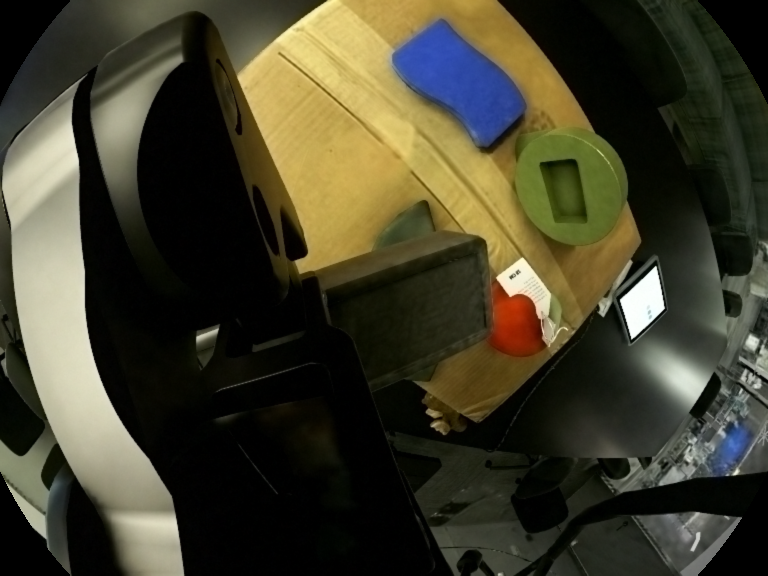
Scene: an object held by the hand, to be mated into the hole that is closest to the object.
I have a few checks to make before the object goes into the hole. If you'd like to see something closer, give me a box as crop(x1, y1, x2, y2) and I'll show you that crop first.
crop(260, 40, 700, 480)
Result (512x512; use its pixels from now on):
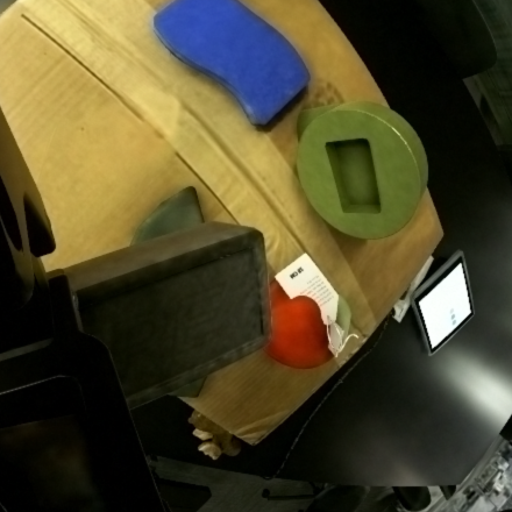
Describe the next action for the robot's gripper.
Tilt the object's back end 16 degrees to the right, pivoting on its leading end. Move the object 1.3 mm to the left and 2.2 mm toward the bottom of the picture. Then guide it straight in.
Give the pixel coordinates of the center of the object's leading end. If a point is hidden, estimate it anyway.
(248, 280)
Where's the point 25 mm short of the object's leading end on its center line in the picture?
(197, 301)
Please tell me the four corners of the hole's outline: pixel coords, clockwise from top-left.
(323, 142), (367, 137), (383, 214), (341, 212)
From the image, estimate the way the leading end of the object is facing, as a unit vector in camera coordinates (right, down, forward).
[0.91, -0.34, 0.26]
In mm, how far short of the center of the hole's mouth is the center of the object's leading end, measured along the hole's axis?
124.2 mm
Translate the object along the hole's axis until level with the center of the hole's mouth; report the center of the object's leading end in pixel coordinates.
(357, 176)
